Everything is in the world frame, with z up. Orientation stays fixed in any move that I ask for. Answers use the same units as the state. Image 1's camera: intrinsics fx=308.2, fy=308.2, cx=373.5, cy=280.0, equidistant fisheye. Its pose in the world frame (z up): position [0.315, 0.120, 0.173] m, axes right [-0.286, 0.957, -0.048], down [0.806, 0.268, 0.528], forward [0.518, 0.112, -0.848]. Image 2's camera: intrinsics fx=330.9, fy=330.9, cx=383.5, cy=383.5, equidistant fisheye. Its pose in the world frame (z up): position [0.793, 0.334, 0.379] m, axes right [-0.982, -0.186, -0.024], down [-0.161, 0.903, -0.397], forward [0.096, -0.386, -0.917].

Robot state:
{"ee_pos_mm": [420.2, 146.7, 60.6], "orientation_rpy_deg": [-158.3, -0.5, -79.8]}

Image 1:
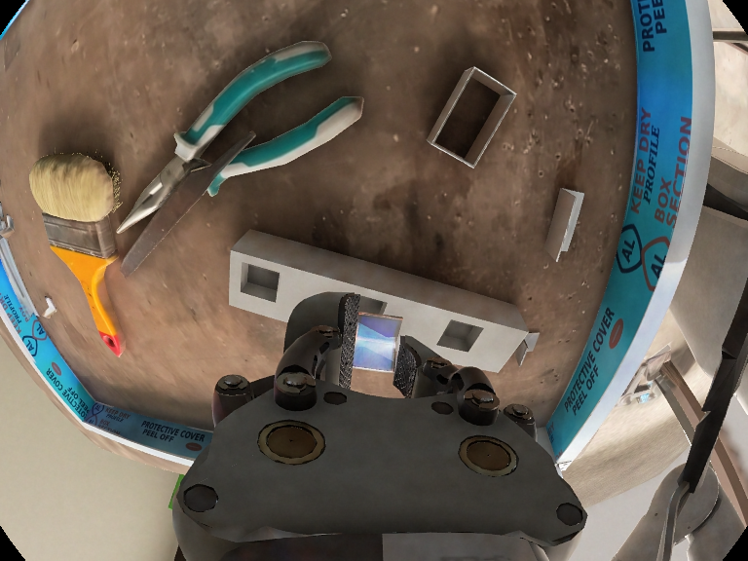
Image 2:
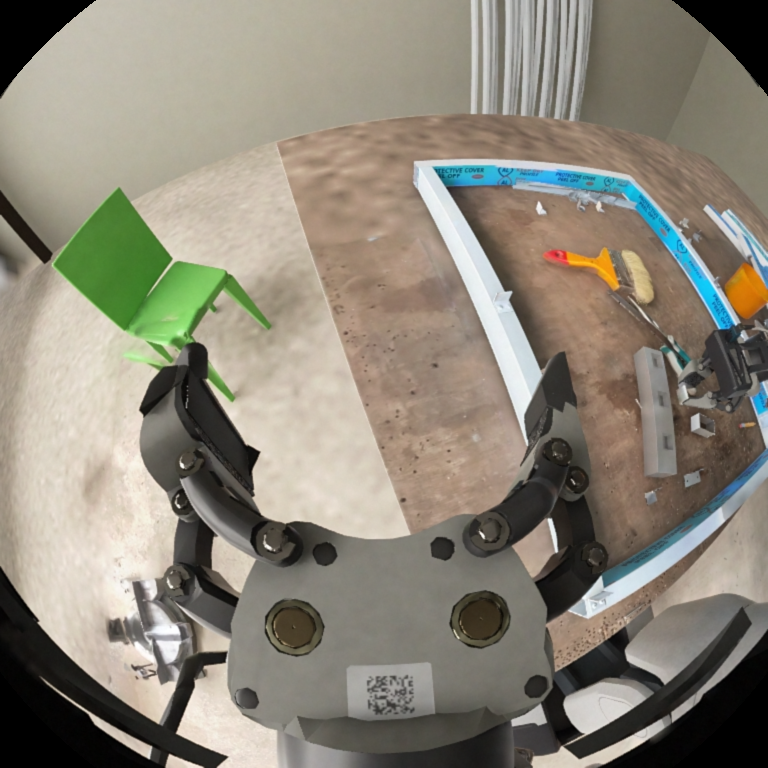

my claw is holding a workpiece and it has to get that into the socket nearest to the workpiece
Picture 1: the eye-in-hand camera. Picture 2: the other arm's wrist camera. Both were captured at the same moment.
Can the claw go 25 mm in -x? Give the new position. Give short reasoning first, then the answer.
Now at [420.2, 146.7, 60.6]
Move by [-25.0, 0.0, 0.0]
x: 420.2 - 25.0 = 395.2
y: 146.7 + 0.0 = 146.7
z: 60.6 + 0.0 = 60.6
=> [395.2, 146.7, 60.6]
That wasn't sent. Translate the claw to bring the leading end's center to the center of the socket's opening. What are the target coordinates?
[434.3, 140.5, 32.6]
